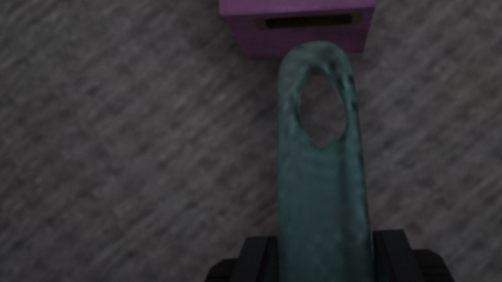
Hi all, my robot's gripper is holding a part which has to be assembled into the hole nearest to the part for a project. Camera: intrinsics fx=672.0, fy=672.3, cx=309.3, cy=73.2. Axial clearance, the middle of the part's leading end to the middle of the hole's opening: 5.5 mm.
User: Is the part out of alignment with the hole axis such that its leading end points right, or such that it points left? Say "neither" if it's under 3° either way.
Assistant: neither

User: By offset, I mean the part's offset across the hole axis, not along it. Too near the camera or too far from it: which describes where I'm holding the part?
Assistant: Too far from it.

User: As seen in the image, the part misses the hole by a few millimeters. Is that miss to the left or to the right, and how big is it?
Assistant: To the right, 1.2 mm

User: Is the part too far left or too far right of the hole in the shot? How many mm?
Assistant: Right, 1.2 mm

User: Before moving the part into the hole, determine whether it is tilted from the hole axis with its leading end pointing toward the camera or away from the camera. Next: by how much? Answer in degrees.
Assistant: away, 5°

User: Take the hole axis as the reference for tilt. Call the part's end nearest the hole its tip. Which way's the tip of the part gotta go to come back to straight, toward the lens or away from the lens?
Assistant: Toward

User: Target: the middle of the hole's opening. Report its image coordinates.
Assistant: (308, 21)

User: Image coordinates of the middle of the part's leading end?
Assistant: (315, 44)

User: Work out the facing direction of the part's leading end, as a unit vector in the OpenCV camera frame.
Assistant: [-0.05, -0.96, 0.26]

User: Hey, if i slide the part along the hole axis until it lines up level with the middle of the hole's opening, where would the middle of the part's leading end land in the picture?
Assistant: (313, 23)

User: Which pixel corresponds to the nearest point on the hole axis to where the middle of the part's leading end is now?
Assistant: (310, 42)

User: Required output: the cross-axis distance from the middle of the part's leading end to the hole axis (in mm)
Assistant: 2.8 mm
